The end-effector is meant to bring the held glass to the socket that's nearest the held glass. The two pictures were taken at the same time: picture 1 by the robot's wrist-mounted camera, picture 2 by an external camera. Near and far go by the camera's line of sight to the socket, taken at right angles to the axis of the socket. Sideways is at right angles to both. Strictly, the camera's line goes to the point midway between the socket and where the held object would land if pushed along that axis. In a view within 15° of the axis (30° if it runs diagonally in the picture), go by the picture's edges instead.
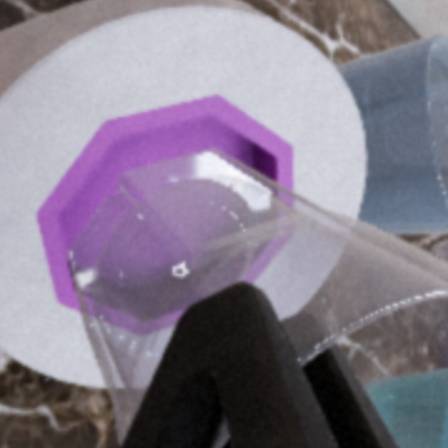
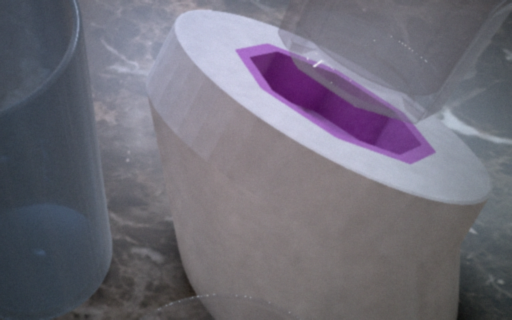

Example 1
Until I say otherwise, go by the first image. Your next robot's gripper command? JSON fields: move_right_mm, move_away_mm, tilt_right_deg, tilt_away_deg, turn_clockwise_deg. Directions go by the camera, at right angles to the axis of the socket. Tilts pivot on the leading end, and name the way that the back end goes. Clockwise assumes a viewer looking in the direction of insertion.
{"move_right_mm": 3.8, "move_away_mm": -0.5, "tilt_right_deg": -5, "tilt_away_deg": 3, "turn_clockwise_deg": 0}
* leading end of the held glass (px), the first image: [180, 256]
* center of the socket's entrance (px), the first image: [175, 225]
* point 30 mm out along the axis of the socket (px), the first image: [215, 283]
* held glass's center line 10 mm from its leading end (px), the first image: [195, 273]
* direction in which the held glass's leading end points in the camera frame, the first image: [-0.44, -0.24, 0.87]
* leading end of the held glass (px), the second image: [357, 73]
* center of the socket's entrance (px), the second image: [336, 101]
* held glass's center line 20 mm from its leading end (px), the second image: [382, 28]
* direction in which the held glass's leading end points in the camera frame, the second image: [-0.43, 0.81, 0.40]
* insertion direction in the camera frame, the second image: [-0.46, 0.83, 0.32]
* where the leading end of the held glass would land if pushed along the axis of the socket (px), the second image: [342, 101]
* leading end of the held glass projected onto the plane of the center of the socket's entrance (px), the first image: [165, 233]
